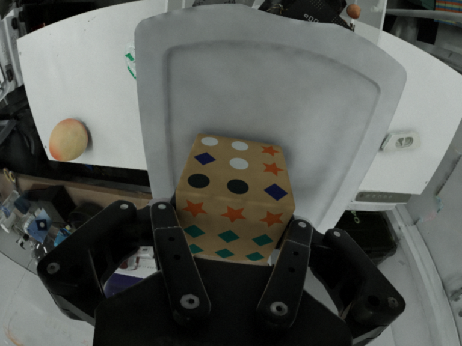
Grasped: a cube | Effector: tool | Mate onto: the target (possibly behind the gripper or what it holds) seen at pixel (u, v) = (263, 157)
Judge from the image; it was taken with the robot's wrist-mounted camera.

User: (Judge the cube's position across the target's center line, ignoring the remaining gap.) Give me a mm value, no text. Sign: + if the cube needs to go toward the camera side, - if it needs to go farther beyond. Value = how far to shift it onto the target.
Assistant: 11
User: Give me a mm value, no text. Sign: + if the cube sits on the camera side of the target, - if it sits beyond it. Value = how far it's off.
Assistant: -11
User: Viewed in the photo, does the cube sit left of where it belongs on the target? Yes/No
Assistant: Yes
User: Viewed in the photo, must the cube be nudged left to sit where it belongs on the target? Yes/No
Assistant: No
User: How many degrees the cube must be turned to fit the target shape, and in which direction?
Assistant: 2° counterclockwise
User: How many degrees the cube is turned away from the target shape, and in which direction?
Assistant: 2° clockwise
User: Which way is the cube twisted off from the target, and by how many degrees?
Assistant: Clockwise, 2°
